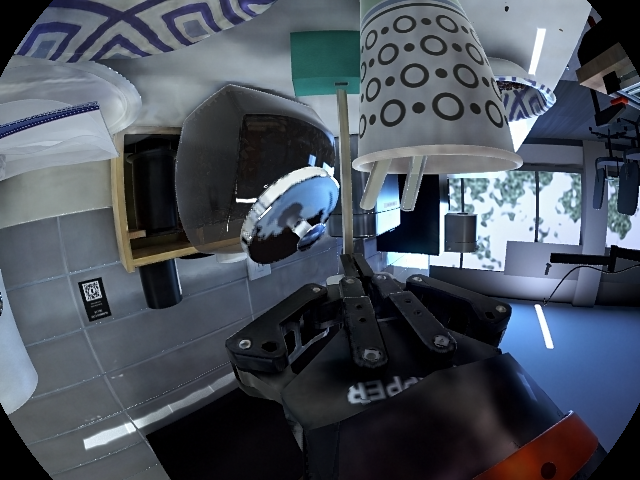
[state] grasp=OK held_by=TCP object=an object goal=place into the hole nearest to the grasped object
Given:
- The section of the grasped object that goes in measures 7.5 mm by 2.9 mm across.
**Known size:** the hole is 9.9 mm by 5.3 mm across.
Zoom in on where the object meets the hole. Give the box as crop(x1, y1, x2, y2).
crop(290, 60, 390, 160)
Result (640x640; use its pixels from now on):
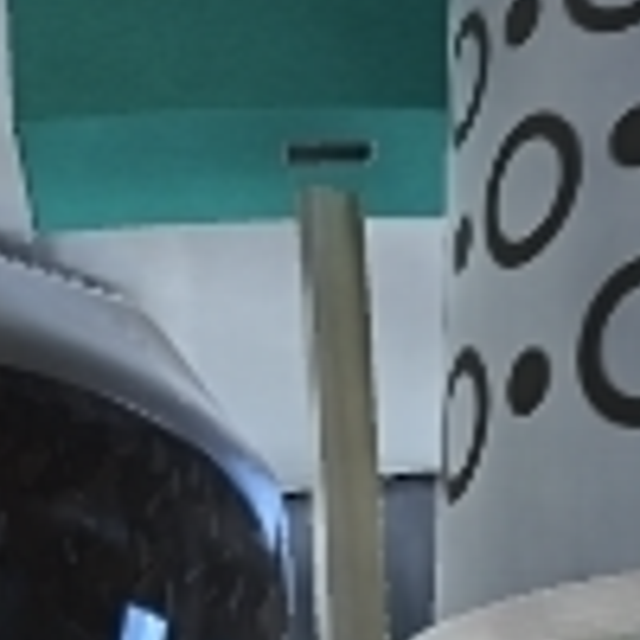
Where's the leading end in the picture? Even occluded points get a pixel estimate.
[329, 194]
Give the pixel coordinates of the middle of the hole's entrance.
[328, 153]
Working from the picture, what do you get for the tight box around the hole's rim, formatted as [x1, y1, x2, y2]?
[284, 143, 373, 163]
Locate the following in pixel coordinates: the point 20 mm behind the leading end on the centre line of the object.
[339, 351]
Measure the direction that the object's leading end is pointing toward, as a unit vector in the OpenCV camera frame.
[-0.04, -0.99, -0.15]
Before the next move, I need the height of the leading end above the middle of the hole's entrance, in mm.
7
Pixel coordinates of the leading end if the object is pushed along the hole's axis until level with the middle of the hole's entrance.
[324, 142]
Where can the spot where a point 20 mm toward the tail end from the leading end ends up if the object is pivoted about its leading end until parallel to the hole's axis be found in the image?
[343, 353]
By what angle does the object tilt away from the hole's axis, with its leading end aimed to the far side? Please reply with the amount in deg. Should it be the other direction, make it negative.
+1
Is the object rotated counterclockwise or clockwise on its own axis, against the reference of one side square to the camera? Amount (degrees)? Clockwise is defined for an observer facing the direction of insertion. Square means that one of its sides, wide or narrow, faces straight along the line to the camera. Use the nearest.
Hard to tell from this view: probably between 63° clockwise and 18° clockwise. A closer look or another angle would help.
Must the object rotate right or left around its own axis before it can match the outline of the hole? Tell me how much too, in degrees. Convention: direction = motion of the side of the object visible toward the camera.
Unclear from this view: probably between 38° left and 7° right. I'd look again from closer, or from another side.
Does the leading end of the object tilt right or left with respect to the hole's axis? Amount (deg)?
1° right
